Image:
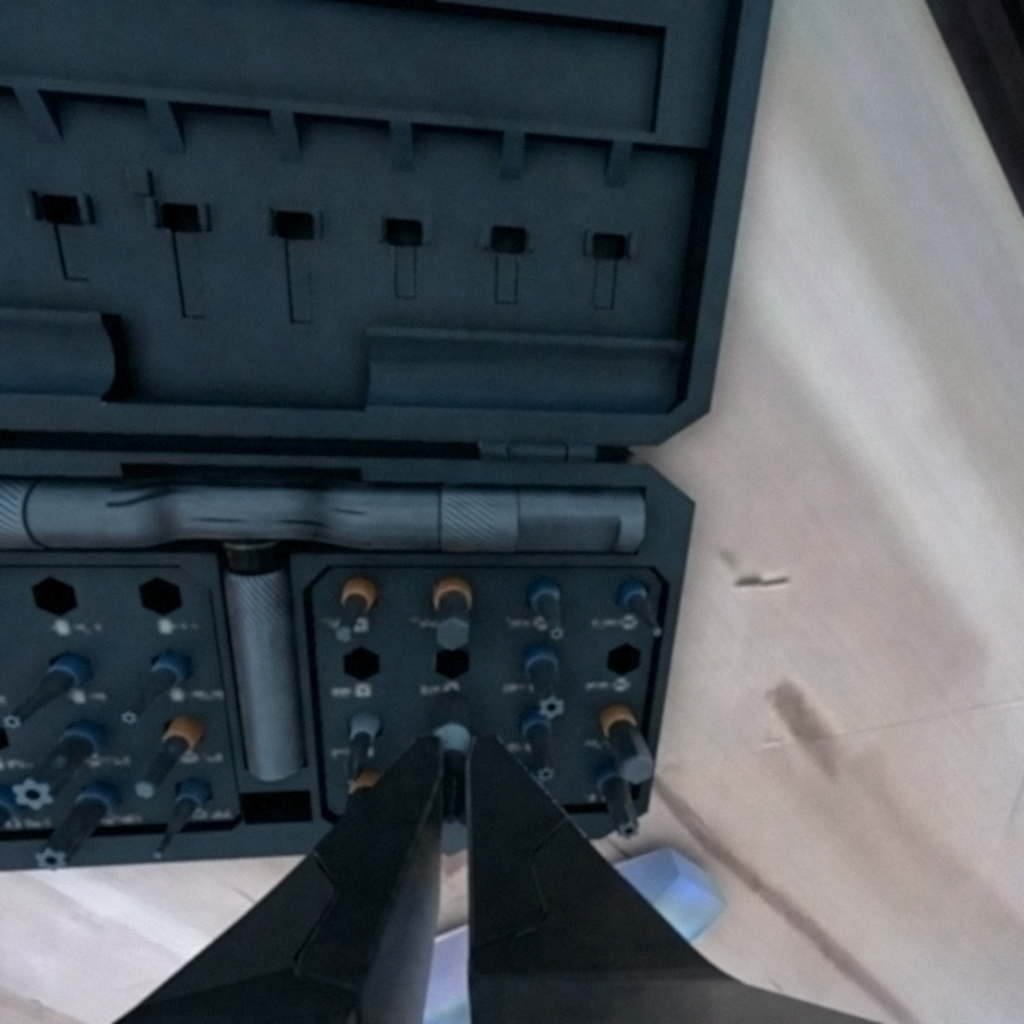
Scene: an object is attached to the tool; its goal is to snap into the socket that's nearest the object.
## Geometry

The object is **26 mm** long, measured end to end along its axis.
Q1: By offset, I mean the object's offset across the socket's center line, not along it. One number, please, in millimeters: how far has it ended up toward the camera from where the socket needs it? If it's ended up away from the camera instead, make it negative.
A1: -3 mm
